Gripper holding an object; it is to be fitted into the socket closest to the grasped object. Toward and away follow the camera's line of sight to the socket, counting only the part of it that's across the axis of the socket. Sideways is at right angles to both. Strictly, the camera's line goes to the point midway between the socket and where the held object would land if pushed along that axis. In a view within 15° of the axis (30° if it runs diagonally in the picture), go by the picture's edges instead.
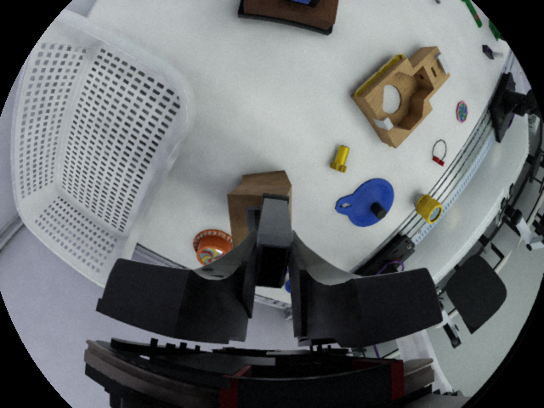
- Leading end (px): (273, 213)
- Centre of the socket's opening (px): (262, 229)
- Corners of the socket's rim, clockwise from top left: (247, 209), (275, 210), (276, 248), (250, 246)
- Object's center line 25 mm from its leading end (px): (273, 224)
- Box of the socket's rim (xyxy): [247, 209, 276, 248]
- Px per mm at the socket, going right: 0.9
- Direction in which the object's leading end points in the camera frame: [0.02, -0.32, 0.95]
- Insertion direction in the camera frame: [0.22, -0.33, 0.92]
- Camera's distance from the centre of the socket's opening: 21.5 cm
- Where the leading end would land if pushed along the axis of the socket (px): (275, 211)

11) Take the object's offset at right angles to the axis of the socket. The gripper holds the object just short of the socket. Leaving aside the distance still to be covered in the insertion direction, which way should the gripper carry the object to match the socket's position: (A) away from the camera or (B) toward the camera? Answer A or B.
A

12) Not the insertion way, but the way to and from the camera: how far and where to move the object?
27 mm farther from the camera

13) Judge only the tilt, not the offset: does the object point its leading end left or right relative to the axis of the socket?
Left

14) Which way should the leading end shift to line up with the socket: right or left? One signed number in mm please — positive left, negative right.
2

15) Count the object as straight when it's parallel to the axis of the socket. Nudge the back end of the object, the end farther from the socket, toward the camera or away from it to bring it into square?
Away from it

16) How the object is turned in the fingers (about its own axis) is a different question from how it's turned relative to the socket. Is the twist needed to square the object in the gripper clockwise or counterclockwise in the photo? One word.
counterclockwise

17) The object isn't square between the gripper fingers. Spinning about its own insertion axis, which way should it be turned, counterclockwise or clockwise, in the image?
counterclockwise

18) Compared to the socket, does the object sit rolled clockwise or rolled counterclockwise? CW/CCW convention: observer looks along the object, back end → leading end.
Clockwise

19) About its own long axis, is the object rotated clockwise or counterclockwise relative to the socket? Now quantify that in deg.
Clockwise, 8 degrees
